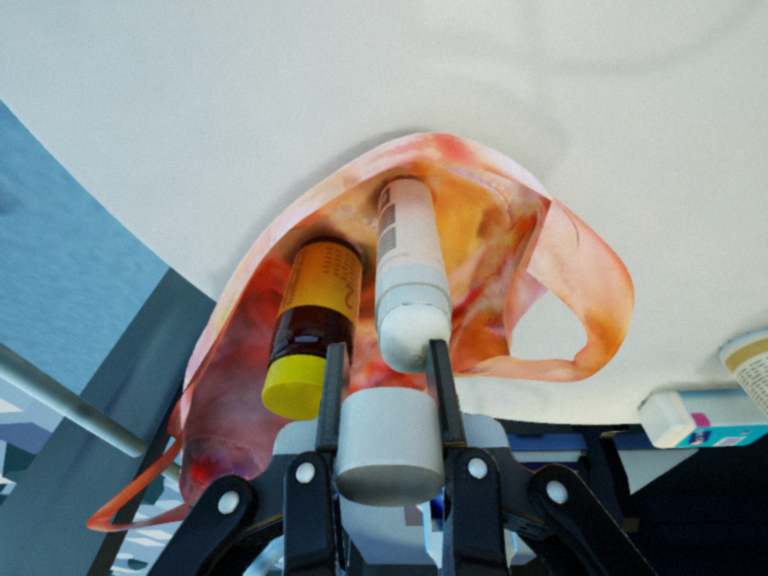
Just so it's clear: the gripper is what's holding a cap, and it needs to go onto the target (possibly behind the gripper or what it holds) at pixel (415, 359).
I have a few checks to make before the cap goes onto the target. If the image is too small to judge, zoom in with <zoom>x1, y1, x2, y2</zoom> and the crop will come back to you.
<zoom>290, 310, 530, 550</zoom>
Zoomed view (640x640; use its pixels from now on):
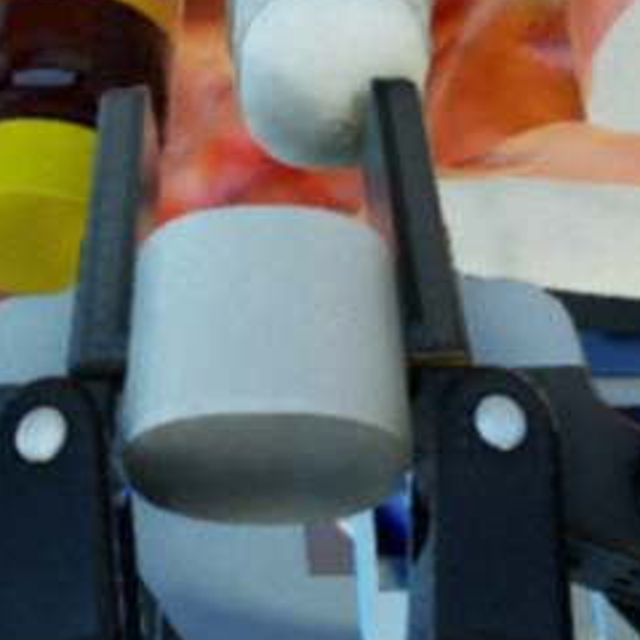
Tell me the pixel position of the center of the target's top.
(334, 131)
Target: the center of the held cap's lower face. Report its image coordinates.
(264, 291)
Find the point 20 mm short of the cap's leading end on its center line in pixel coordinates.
(265, 471)
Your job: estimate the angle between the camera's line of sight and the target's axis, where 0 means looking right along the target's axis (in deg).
56 degrees
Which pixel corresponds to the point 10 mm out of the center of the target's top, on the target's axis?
(338, 195)
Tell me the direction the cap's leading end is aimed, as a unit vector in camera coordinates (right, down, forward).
[0.00, -0.71, 0.70]
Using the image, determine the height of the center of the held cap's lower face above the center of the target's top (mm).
22.1 mm
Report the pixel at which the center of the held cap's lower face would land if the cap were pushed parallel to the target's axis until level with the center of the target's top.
(264, 140)
